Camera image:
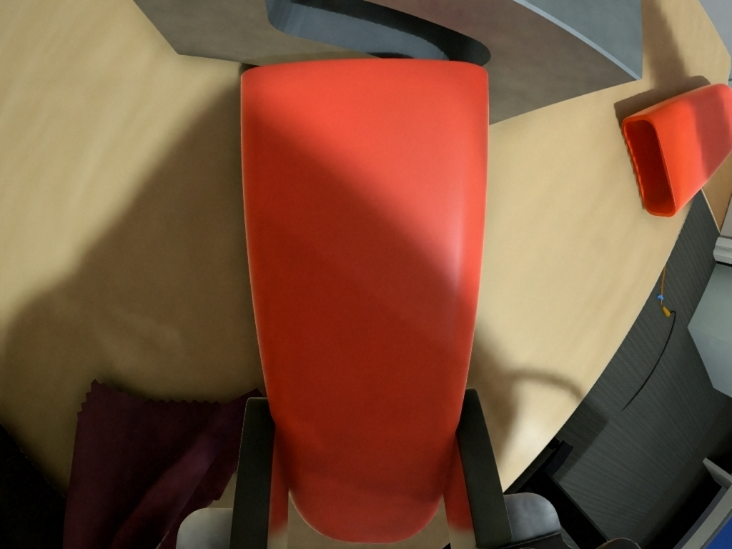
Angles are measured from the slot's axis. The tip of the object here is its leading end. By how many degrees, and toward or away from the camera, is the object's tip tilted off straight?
6 degrees, toward the camera.
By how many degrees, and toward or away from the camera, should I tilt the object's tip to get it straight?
6 degrees, away from the camera.
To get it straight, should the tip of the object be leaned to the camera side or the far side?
Lean it 6° to the far side.
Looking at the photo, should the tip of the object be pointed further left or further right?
It should be pointed further right.
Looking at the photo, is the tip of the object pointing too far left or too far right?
It's pointing too far left.
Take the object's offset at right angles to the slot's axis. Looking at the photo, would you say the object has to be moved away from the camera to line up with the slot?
Yes
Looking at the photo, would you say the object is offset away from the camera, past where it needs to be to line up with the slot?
No
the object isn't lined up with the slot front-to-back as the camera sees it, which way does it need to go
back, away from the camera
